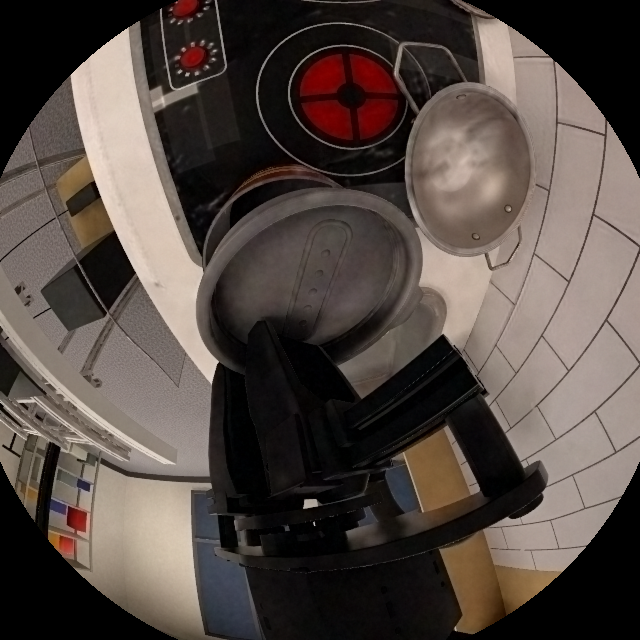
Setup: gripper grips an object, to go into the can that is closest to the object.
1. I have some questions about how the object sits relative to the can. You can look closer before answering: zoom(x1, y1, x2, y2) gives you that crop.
zoom(120, 40, 510, 430)
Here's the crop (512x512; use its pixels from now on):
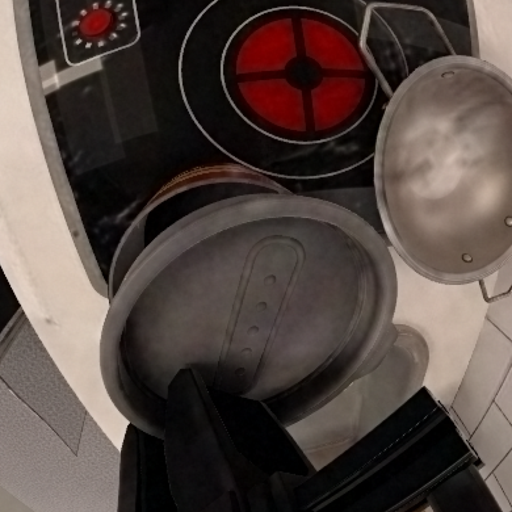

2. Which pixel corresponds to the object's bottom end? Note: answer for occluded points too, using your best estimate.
[250, 326]

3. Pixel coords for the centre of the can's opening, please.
[228, 299]

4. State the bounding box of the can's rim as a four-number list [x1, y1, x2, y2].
[112, 182, 340, 383]

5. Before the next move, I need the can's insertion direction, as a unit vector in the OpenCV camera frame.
[-0.17, -0.66, 0.74]

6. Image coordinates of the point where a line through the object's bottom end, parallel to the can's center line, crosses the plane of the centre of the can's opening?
[242, 294]

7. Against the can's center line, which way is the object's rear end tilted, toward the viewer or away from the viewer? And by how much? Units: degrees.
away, 8°

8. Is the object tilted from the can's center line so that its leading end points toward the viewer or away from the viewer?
toward

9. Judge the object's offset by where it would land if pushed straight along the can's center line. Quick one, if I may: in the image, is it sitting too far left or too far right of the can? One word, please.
right

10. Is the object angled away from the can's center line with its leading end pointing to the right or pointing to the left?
left

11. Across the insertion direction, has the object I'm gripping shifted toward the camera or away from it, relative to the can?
It has shifted toward the camera.

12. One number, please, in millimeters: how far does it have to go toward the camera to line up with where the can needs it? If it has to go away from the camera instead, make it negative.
-1 mm

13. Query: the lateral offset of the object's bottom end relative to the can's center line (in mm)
4 mm
